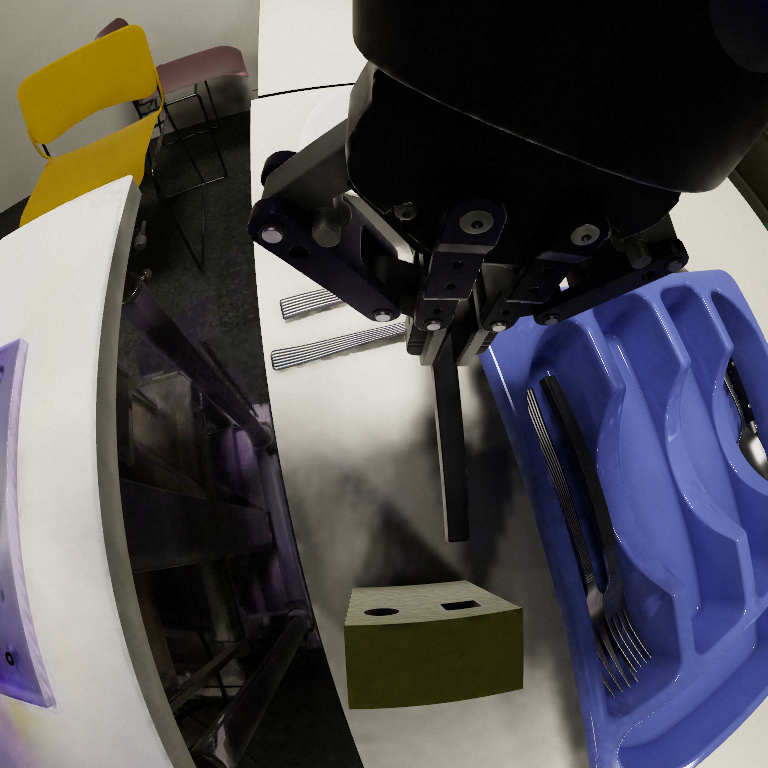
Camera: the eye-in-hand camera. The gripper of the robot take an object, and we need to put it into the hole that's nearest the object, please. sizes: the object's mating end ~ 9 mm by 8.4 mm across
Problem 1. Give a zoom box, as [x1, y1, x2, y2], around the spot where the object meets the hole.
[390, 480, 550, 640]
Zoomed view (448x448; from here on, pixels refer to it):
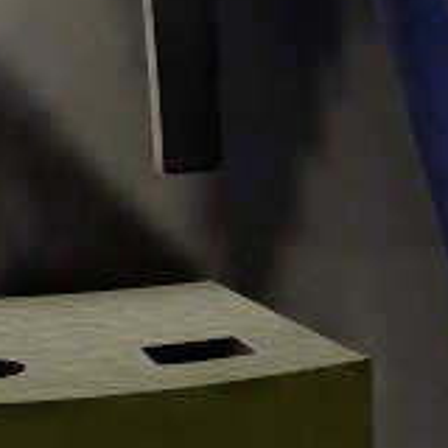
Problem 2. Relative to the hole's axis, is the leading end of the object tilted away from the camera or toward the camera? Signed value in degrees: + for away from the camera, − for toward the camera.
1
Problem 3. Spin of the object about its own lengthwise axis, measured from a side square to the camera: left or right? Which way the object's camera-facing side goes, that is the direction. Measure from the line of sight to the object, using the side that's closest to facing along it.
right
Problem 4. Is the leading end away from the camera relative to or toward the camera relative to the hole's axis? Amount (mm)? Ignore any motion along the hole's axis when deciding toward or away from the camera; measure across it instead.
away, 5 mm
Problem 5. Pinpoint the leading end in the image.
[188, 171]
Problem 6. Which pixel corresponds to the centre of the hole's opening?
[197, 350]
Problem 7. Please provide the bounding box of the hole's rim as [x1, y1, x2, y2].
[139, 336, 259, 366]
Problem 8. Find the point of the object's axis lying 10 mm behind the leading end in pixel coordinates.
[184, 103]
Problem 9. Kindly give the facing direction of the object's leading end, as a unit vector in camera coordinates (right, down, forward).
[0.04, 0.94, -0.34]
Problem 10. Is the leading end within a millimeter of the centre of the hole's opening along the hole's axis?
no
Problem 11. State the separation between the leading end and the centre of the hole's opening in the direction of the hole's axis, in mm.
26 mm
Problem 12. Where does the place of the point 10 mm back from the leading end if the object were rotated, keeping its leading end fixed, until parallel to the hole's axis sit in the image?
[184, 103]
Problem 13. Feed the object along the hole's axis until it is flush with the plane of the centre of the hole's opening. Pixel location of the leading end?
[196, 343]
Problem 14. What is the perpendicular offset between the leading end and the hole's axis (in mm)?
5 mm
